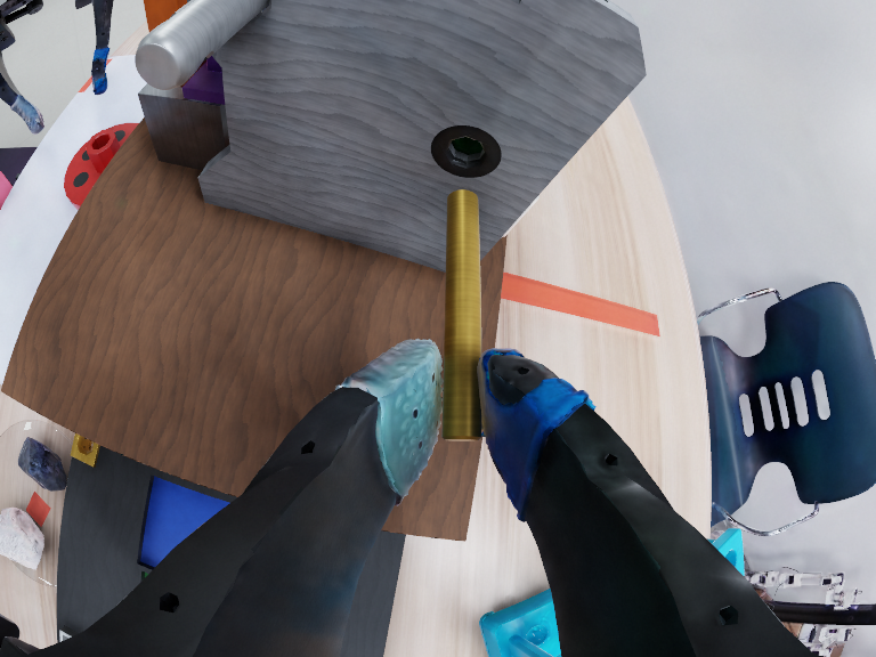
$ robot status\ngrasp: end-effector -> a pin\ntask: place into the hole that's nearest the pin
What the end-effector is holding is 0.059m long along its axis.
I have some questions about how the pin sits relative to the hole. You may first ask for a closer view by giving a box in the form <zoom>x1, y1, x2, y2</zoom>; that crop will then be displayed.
<zoom>370, 100, 610, 340</zoom>
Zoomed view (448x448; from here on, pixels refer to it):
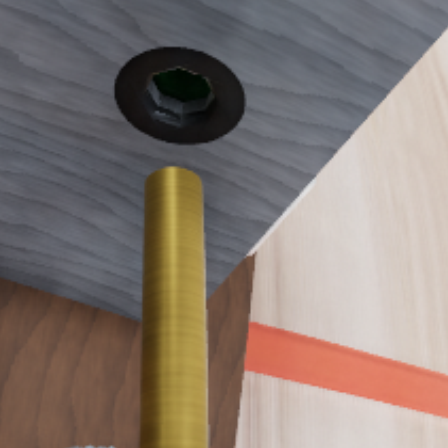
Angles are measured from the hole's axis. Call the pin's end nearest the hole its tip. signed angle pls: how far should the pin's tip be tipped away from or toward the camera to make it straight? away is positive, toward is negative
+2°
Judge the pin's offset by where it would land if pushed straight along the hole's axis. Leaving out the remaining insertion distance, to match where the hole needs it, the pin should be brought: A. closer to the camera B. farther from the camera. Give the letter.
A
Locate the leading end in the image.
(173, 182)
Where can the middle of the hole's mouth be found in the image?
(179, 97)
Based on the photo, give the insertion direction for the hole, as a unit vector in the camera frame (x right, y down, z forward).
[0.19, -0.91, 0.38]
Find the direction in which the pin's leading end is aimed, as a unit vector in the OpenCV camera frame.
[0.03, -0.94, 0.34]
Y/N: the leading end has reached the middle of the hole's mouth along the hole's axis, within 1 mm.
no
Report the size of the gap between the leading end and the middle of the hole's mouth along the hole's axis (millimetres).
8.4 mm
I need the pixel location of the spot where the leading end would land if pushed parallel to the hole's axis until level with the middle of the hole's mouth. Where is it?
(182, 140)
